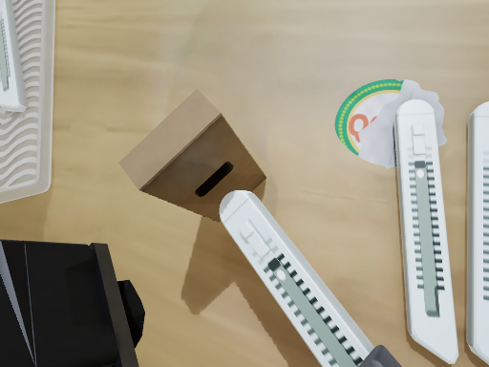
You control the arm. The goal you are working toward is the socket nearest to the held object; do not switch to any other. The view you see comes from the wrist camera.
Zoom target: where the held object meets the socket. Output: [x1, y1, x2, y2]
[140, 110, 370, 340]
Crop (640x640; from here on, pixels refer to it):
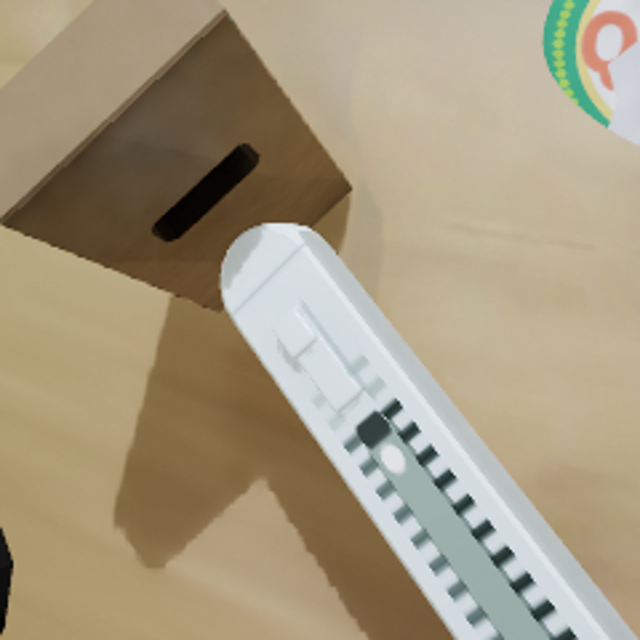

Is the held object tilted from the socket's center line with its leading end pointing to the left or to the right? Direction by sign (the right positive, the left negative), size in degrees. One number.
5

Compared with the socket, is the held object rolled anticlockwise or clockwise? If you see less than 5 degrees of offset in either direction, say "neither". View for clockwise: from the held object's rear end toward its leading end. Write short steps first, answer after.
Across its leading end, its midline runs from (229, 256) to (266, 218)
Matched to the socket, that would run from (225, 255) to (270, 220)
So it's rolled about 18° anticlockwise
Answer: Anticlockwise

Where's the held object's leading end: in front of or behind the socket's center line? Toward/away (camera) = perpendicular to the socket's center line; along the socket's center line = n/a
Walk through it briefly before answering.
Leading end at (247, 238), socket at (207, 194)
Gap along the axis ≈ 10.8 mm
Pushed straight in, it lands at (215, 200)
Its miss has a component of 10.3 px away from the viewer
Scale that way ≈ 2.08 px/mm
Offset = 10.3 / 2.08 = 5.0 mm
Answer: Behind

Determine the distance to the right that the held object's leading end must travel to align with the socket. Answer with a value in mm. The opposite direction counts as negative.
-0.3

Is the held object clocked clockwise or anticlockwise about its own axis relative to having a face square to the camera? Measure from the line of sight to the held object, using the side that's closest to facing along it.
Anticlockwise

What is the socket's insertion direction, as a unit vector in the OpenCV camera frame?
[-0.63, -0.69, 0.35]

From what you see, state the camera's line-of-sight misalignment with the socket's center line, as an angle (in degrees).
65 degrees

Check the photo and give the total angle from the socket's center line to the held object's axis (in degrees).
5 degrees
